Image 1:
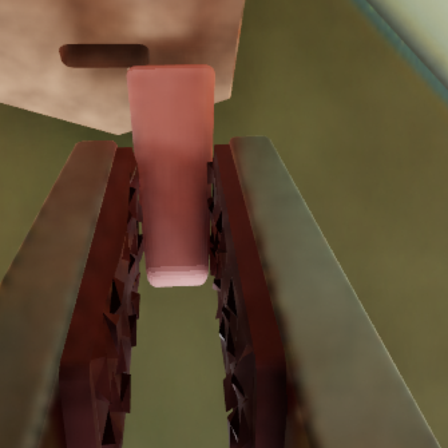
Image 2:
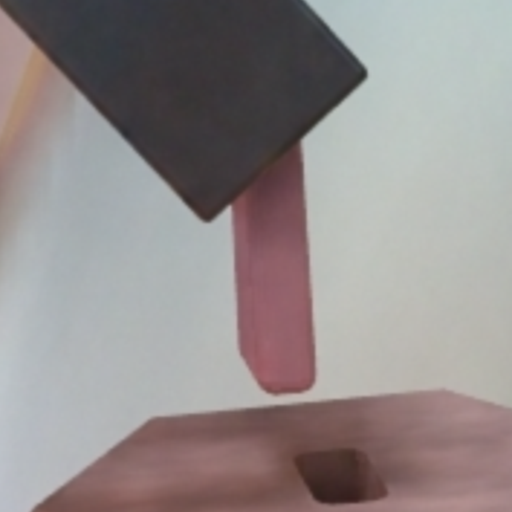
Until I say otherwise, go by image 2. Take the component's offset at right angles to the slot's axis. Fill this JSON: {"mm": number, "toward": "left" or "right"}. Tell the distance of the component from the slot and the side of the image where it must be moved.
{"mm": 4.6, "toward": "right"}

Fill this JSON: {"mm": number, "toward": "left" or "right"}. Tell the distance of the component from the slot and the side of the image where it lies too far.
{"mm": 4.6, "toward": "left"}

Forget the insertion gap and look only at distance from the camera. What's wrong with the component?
Too far from the camera.

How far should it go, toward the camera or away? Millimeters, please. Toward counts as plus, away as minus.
+10.3 mm

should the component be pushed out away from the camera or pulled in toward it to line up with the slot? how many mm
pulled in toward the camera, 10.3 mm
